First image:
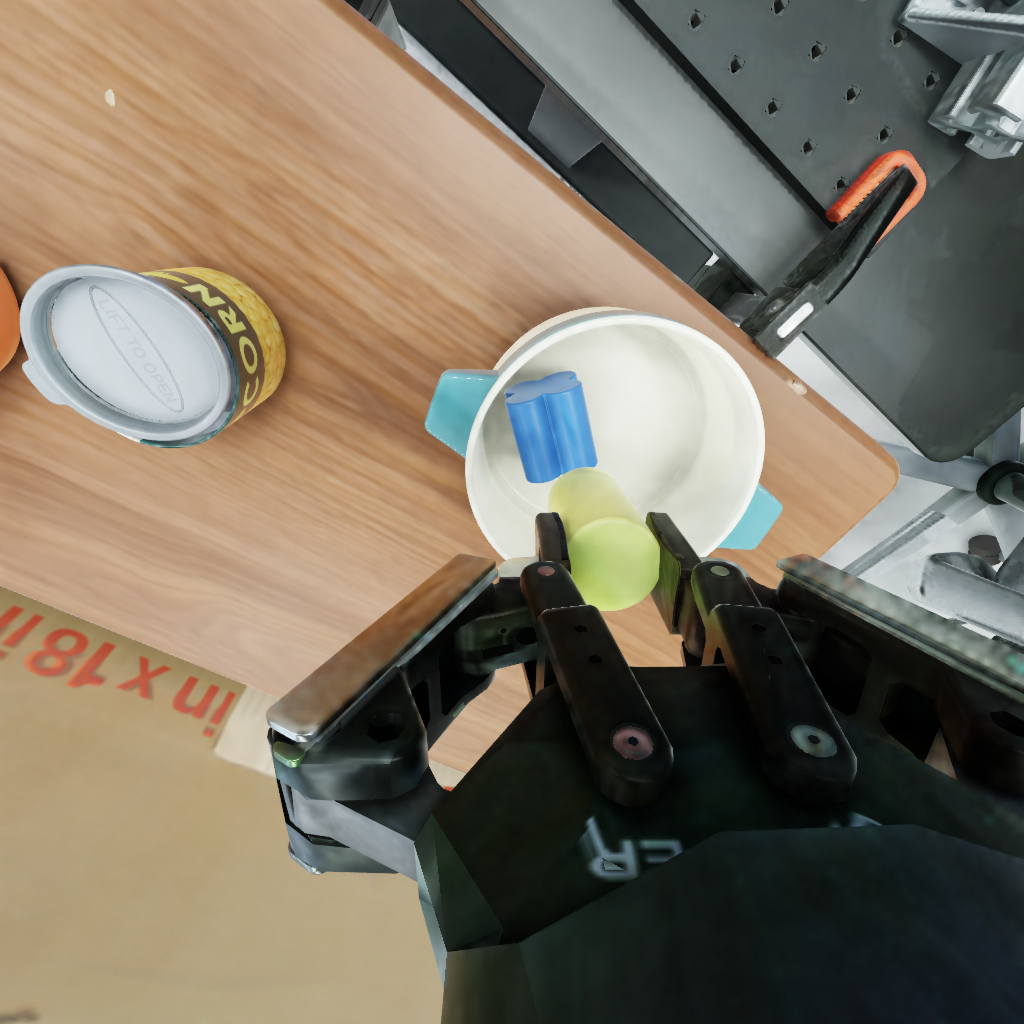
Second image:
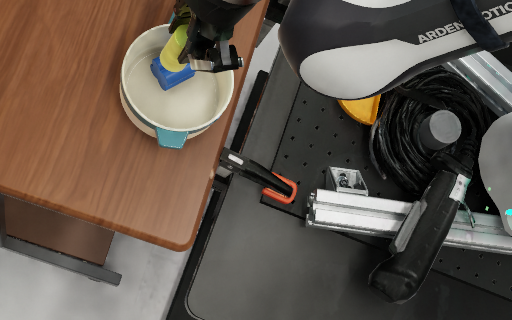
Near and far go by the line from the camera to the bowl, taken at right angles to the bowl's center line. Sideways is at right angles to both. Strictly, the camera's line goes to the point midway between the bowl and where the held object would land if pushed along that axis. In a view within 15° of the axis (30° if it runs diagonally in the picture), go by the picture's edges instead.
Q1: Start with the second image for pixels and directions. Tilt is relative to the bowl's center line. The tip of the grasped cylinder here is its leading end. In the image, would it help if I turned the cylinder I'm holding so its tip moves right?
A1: Yes
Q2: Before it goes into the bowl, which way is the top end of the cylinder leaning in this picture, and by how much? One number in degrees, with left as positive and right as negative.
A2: -5°
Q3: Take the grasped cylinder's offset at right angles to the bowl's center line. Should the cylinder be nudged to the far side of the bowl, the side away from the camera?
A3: No
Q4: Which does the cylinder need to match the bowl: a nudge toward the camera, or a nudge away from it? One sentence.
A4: It needs a nudge toward the camera.
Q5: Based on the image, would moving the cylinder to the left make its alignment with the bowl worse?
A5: Yes
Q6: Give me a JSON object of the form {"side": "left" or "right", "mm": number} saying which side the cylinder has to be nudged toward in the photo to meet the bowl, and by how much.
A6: {"side": "right", "mm": 14}
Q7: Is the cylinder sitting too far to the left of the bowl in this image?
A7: Yes
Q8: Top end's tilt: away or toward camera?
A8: away
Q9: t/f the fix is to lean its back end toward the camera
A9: true
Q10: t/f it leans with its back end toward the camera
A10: false
